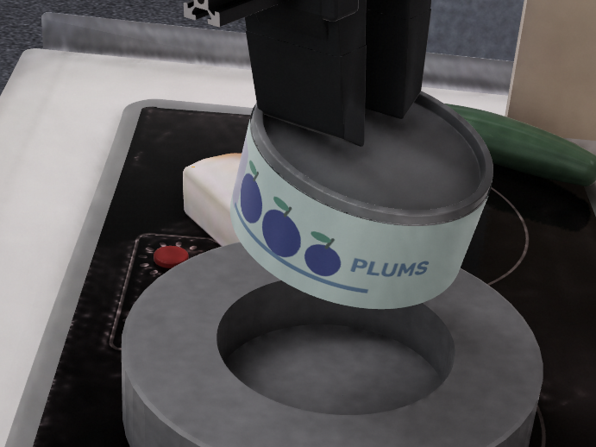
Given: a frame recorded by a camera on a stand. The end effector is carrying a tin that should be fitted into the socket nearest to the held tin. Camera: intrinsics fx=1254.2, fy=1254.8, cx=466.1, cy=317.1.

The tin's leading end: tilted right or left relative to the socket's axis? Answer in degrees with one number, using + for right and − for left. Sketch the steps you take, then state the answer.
Leading end at [348, 228]
30 mm back along its center line: [376, 137]
If it were straight, that would be at [358, 127]
The difference has a component of 19.1 px right
At about 3.93 px/mm, that's 19.1 / 3.93 = 4.9 mm
Its tail end leans asin(4.9 / 30) = 9° that way, so its leading end points left
So: -9
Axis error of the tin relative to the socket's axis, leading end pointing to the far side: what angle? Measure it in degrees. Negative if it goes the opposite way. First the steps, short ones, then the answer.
If it were straight, the tin would be seen about 60° from end-on
It's seen about 54° from end-on
Its tail end leans 60 - 54 = 6° to the near side, so its leading end points to the far side
So: 6
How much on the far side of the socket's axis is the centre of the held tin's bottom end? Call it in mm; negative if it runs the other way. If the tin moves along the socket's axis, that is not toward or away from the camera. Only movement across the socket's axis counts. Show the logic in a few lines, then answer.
Leading end at [348, 228], socket at [337, 340]
Gap along the axis ≈ 34.3 mm
Pushed straight in, it lands at [338, 332]
Its miss has a component of 7.9 px to the far side
Scale that way ≈ 2.03 px/mm
Offset = 7.9 / 2.03 = 3.9 mm
So: 3.9
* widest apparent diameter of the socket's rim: 239 px
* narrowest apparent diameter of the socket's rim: 138 px
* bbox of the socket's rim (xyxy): [217, 275, 455, 414]
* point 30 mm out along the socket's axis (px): [346, 249]
